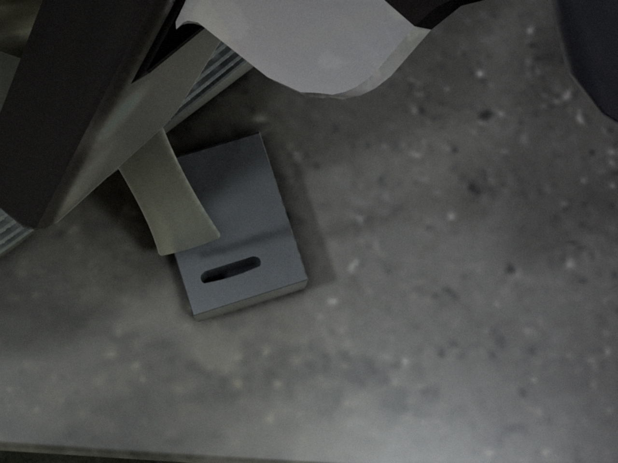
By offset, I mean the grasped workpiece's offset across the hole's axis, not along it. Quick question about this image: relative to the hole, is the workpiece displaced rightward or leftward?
It's displaced leftward.

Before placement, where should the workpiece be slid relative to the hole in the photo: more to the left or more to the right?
It should be slid more to the right.

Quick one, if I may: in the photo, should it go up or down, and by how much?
Down, 3.6 mm
